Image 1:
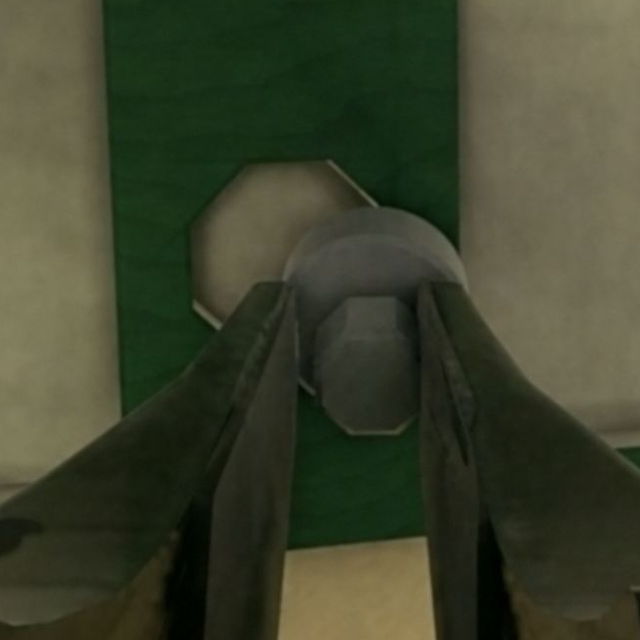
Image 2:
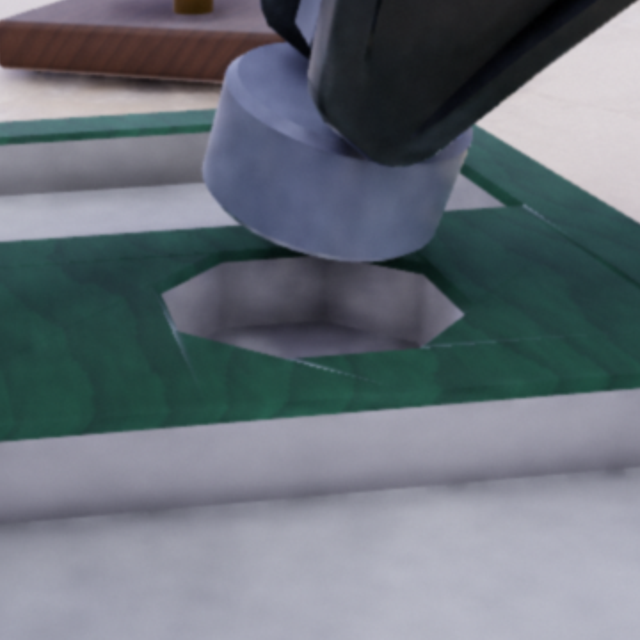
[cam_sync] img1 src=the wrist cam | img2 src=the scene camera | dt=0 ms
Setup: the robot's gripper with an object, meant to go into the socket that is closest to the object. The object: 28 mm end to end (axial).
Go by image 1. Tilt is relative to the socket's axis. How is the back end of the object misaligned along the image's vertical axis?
Tilted down

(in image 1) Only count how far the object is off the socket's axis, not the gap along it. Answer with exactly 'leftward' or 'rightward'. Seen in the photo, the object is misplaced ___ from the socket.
rightward

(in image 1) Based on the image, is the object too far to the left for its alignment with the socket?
No

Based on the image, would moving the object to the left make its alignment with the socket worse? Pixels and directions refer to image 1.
No

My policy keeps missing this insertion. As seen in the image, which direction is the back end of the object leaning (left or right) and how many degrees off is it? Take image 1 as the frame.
Left, 13.3 degrees

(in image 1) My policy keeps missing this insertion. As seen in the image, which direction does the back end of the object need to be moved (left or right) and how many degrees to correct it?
Right, 13.3 degrees

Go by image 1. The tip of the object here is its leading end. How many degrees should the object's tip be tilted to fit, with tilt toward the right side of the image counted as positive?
-13.3°

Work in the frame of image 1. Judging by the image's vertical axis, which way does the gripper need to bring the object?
Up
